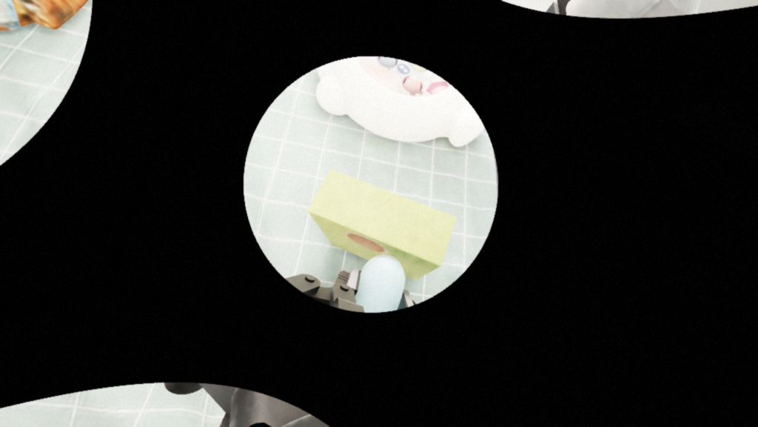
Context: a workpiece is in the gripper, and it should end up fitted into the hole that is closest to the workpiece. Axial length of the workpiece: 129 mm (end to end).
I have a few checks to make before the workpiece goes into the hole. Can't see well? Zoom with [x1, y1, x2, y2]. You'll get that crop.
[310, 220, 470, 380]
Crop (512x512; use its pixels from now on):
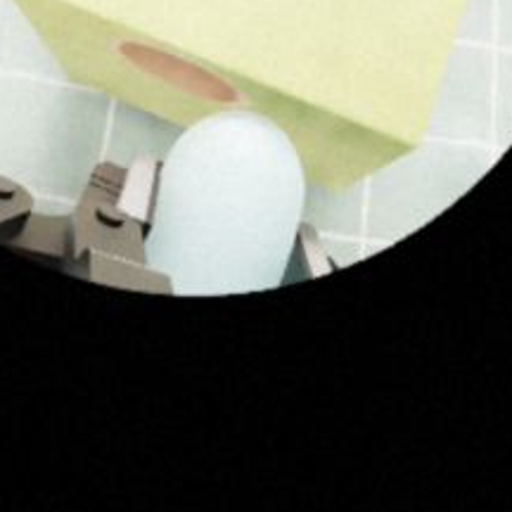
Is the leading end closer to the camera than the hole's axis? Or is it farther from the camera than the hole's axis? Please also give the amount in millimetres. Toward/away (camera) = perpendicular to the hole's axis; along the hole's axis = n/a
Can't tell exactly from this view: somewhere between 15.0 mm closer and 4.0 mm closer. A closer look or another angle would help.
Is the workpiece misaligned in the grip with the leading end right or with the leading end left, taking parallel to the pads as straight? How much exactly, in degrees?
1 degree left
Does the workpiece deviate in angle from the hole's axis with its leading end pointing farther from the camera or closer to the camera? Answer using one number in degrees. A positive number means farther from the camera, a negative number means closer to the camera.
+4
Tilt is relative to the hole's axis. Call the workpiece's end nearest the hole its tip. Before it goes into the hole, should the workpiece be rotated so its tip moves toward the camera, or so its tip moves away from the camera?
It should be rotated so its tip moves toward the camera.
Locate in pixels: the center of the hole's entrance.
(178, 73)
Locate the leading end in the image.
(257, 115)
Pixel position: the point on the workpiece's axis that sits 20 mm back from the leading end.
(227, 202)
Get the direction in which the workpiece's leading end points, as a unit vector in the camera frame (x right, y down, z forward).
[0.34, -0.85, 0.40]
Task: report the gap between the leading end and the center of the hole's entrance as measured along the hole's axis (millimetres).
4.1
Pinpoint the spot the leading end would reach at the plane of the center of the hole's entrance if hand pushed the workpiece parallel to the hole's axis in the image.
(264, 99)
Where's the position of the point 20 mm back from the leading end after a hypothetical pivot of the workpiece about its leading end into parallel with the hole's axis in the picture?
(222, 201)
